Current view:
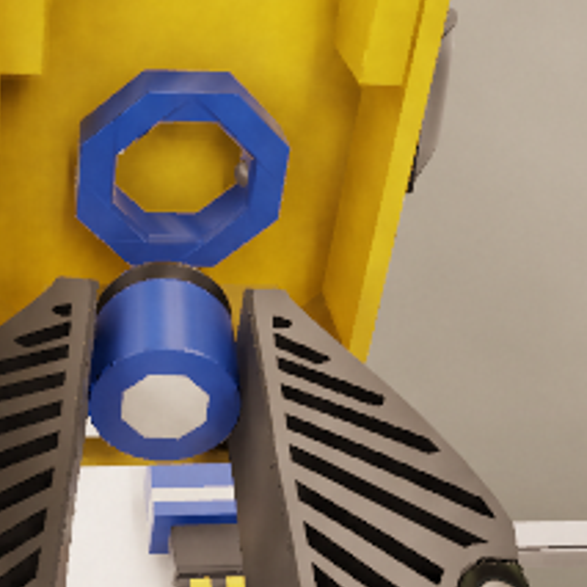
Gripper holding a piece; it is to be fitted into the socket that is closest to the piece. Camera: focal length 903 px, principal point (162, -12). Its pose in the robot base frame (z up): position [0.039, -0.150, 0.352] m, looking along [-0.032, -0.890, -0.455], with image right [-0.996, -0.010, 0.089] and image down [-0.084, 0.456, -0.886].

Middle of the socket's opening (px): (182, 184)
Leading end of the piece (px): (162, 308)
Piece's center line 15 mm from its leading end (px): (164, 381)
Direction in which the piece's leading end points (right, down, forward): [-0.02, -0.39, 0.92]
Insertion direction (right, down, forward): [-0.11, -0.38, 0.92]
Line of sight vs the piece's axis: 43 degrees
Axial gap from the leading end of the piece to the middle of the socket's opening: 16 mm
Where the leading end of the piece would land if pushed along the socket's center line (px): (152, 245)
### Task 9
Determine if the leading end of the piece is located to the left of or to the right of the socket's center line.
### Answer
Left
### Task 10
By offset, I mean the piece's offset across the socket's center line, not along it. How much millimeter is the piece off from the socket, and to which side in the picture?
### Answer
7 mm to the left
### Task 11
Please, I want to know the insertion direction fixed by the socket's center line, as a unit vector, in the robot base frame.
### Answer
[0.12, -0.99, -0.09]
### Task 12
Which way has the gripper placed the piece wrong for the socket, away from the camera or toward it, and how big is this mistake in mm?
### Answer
Away from the camera, 11 mm.
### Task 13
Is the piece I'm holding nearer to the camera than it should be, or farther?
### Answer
It's farther than it should be.
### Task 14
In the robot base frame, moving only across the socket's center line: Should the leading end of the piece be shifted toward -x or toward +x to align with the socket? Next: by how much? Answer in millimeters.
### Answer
-x, 4 mm
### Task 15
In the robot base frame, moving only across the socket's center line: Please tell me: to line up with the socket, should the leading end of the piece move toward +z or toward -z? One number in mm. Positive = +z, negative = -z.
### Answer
13
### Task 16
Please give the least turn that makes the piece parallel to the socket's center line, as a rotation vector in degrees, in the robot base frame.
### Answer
[1, 0, 6]
